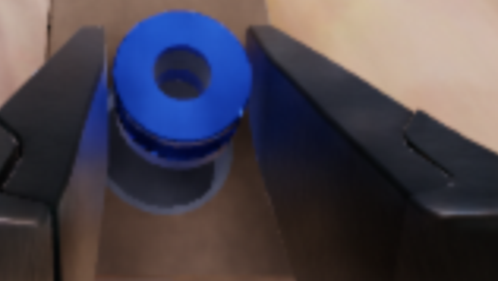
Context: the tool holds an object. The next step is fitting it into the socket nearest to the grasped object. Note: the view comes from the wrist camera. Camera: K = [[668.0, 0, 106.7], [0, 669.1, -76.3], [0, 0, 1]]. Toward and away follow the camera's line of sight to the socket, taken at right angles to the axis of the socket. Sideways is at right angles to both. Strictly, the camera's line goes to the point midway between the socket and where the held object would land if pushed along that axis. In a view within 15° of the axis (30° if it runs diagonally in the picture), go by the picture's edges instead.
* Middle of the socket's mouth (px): (161, 137)
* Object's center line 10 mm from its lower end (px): (180, 82)
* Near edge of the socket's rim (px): (132, 198)
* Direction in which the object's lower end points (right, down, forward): [0.03, 0.57, 0.82]
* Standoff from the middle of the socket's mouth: 8 mm
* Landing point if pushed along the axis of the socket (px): (167, 125)

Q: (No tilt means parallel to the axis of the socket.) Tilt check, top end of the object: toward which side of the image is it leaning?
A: Left

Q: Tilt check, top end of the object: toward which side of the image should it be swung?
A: Right

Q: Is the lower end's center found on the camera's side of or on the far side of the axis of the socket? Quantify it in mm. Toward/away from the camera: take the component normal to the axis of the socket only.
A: 3 mm to the far side
